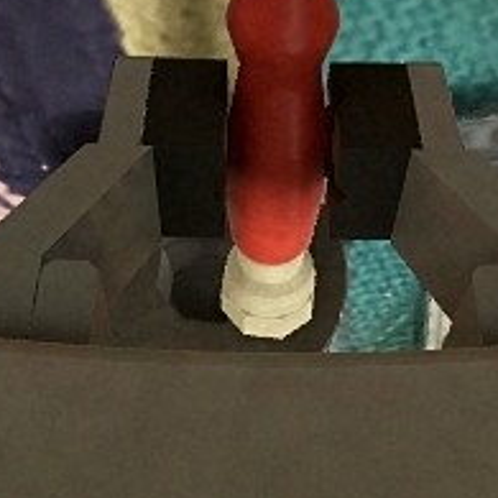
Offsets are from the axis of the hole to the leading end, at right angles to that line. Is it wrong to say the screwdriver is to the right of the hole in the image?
No

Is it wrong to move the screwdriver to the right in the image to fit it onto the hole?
Yes

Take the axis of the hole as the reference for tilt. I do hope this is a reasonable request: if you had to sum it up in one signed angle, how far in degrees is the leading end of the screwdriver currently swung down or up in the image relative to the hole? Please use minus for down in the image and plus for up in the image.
-20°

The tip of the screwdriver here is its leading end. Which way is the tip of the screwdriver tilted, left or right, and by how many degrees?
Left, 2 degrees

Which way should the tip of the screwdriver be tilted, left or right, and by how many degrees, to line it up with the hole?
Right, 2 degrees

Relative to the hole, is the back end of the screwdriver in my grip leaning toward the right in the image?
Yes

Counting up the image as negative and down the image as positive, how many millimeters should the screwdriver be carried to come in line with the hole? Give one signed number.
-6.3 mm

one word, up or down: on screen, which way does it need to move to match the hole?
up
